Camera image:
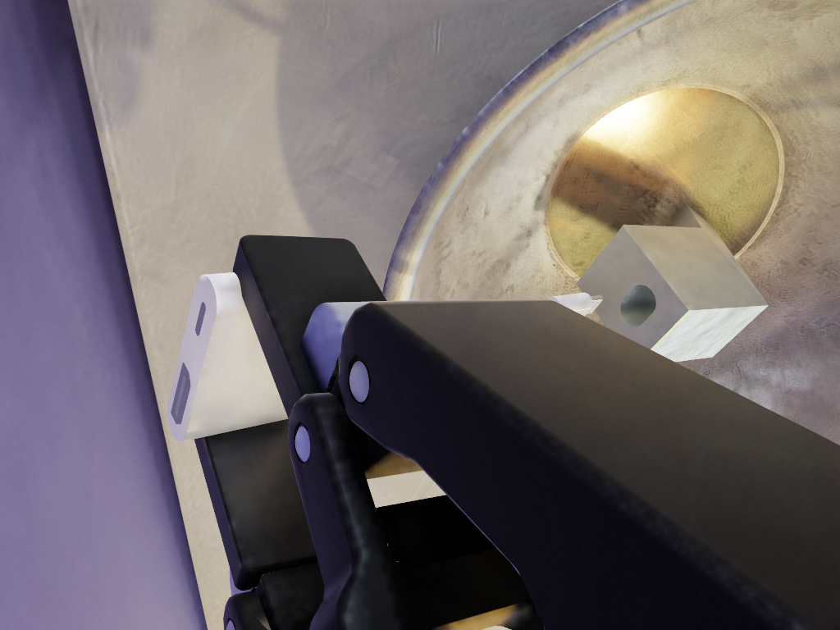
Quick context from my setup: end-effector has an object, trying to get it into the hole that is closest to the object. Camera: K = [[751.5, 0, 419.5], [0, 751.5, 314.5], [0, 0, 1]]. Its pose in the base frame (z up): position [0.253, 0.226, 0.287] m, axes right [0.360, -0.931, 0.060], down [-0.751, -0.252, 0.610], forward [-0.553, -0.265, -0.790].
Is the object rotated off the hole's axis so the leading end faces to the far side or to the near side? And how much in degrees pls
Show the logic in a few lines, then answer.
If it were straight, the object would be seen about 41° from end-on
It's seen about 38° from end-on
Its back end leans 41 - 38 = 3° to the near side, so its leading end points to the far side
Answer: far side, 3°
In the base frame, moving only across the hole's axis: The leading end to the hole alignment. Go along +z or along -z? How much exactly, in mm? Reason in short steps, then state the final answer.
Move toward the bottom of the picture ≈ 1.0 mm, along [-0.73, -0.30, 0.61]
Move to the far side ≈ 3.4 mm, along [-0.68, 0.32, -0.66]
z: 1.0 × 0.61 + 3.4 × -0.66 = -1.6 mm
Answer: -z, 1.6 mm
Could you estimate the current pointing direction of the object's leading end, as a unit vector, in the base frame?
[0.01, -0.86, -0.51]
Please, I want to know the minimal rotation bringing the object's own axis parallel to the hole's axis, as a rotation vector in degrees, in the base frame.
[-5, 0, 0]
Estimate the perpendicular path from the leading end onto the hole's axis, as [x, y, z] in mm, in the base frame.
[-3.1, 0.8, -1.6]
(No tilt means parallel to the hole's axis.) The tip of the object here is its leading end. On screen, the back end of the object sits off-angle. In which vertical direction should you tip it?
Up
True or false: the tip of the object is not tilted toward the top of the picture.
False
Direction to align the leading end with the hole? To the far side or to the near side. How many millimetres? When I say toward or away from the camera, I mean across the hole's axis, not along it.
far side, 3.4 mm
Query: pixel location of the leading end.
(597, 304)
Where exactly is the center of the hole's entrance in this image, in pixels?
(637, 305)
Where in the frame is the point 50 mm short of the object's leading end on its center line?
(462, 324)
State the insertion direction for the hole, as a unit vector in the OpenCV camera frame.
[0.81, -0.04, 0.59]
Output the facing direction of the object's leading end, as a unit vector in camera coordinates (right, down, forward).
[0.77, -0.10, 0.63]
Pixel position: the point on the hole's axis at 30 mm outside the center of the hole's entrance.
(566, 309)
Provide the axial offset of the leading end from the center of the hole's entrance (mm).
21.6 mm
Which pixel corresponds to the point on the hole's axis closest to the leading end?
(587, 308)
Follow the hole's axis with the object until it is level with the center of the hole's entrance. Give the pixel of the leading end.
(647, 301)
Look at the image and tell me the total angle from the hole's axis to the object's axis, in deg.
5°
